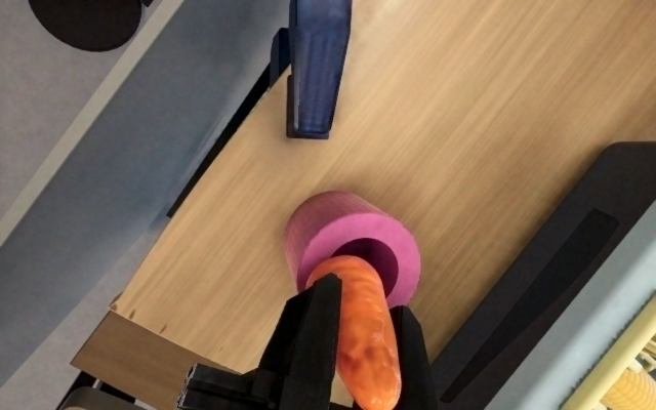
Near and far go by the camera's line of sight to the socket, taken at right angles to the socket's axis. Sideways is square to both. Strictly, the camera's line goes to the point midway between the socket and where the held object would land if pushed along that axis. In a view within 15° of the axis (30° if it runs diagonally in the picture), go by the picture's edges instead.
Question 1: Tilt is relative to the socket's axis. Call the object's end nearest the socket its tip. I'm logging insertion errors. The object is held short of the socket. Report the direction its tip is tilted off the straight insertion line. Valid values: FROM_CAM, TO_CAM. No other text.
TO_CAM

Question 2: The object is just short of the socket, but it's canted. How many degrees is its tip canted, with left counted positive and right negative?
-8°

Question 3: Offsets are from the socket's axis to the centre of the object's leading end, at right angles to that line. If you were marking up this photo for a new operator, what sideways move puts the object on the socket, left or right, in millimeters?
Right, 9.9 mm

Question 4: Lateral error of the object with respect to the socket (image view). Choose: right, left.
Left
